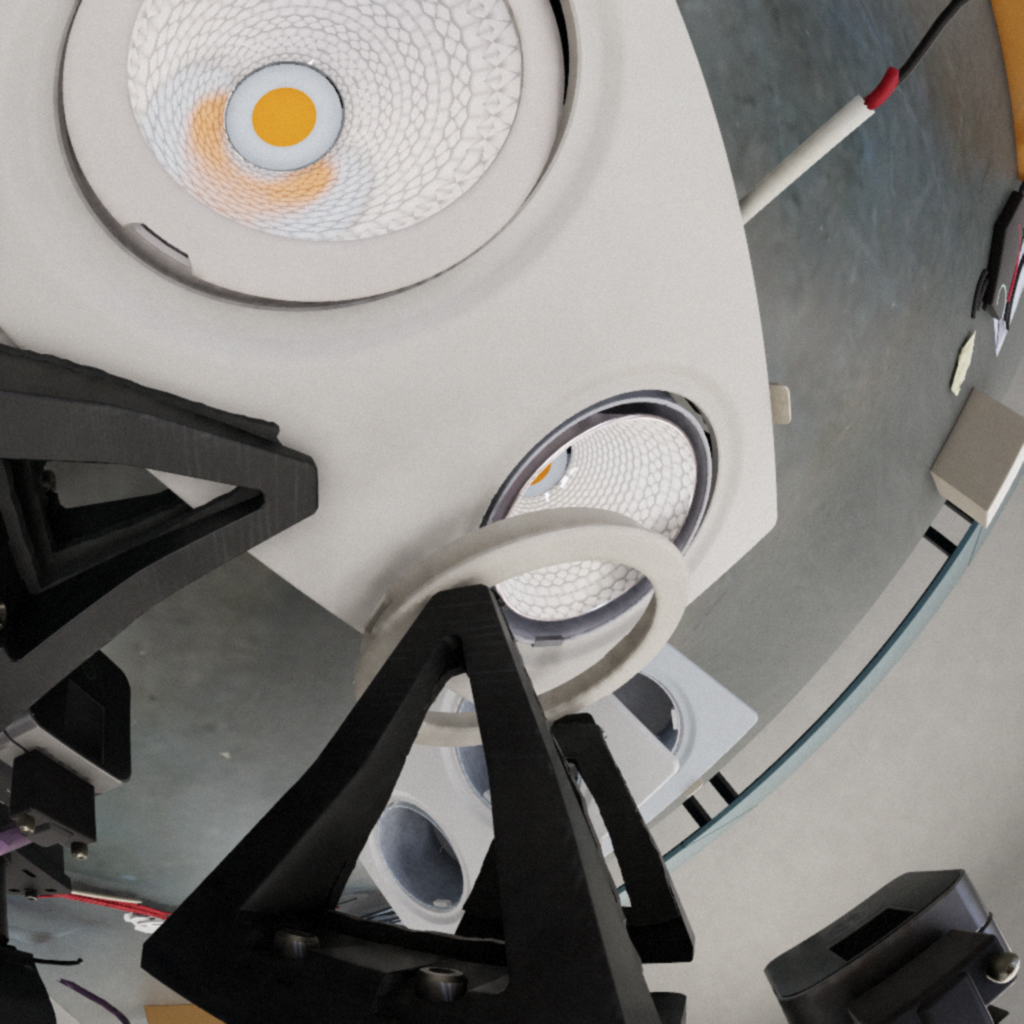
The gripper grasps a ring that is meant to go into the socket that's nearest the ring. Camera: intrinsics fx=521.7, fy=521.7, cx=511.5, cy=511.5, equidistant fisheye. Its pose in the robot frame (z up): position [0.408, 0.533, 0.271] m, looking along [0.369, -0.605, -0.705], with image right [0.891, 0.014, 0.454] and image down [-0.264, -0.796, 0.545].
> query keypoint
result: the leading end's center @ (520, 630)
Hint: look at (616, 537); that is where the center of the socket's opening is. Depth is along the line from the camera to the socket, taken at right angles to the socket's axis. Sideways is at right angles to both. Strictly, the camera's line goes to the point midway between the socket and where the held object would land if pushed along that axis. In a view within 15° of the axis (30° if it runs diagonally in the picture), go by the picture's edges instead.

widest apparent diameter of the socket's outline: 359 px
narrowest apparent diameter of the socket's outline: 217 px
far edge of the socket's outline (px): (657, 608)
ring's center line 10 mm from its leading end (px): (535, 663)
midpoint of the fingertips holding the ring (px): (532, 677)
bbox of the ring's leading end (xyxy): [360, 505, 661, 713]
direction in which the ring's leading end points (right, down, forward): [-0.33, -0.63, 0.70]
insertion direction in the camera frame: [-0.45, -0.54, 0.71]
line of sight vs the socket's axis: 55 deg
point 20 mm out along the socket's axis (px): (660, 581)
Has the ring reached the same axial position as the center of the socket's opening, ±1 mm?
no
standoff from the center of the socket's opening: 12.7 mm
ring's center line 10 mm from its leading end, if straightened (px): (540, 659)
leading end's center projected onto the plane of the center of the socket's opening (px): (498, 598)
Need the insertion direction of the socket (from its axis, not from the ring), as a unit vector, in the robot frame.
[0.00, 0.00, -1.00]
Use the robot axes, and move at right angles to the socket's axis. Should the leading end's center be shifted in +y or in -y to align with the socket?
+y
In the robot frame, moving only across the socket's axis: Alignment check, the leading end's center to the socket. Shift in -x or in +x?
+x
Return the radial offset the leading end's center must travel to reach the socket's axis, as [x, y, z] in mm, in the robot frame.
[37.1, 7.1, 0.0]
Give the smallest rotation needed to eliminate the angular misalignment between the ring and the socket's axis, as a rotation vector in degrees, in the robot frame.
[-4, 7, 0]
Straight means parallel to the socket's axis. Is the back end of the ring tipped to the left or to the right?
left
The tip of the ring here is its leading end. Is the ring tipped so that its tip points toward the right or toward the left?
Its tip points toward the right.
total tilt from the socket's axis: 9 deg
